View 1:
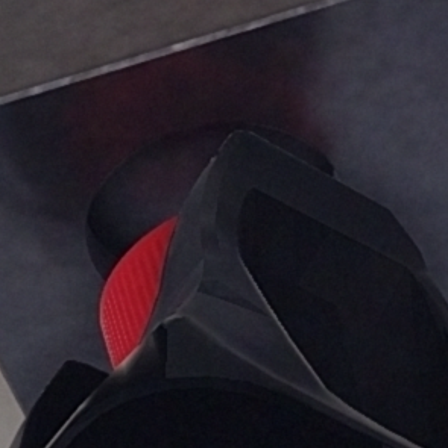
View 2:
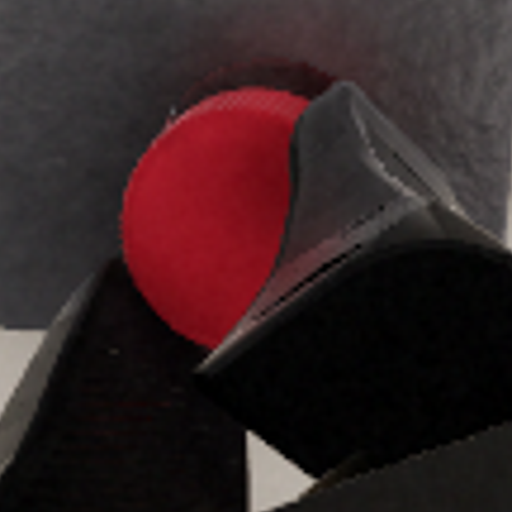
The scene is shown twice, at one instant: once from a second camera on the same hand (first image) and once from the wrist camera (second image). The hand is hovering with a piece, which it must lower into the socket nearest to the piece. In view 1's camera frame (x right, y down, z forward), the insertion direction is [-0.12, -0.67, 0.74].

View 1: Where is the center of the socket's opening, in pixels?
(215, 224)
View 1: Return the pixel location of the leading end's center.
(231, 290)
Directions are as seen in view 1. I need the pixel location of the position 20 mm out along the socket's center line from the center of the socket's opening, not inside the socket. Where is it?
(241, 345)
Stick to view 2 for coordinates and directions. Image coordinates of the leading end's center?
(259, 206)
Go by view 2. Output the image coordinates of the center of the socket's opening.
(272, 169)
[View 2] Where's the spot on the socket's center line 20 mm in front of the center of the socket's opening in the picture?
(252, 230)
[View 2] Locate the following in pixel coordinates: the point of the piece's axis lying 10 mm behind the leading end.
(241, 231)
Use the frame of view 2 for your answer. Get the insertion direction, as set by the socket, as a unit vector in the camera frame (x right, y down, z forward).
[0.04, -0.19, 0.98]
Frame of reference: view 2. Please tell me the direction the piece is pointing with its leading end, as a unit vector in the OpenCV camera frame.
[0.13, -0.09, 0.99]
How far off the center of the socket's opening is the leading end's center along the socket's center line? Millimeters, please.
11.8 mm
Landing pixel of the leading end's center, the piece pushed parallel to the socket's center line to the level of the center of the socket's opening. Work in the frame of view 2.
(270, 172)
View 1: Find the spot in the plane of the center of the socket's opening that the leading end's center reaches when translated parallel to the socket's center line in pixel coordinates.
(216, 221)
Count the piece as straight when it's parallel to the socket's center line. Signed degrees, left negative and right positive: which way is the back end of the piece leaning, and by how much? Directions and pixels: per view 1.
+6°
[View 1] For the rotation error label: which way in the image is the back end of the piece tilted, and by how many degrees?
Right, 6°
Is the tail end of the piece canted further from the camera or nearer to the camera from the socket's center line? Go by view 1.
Further
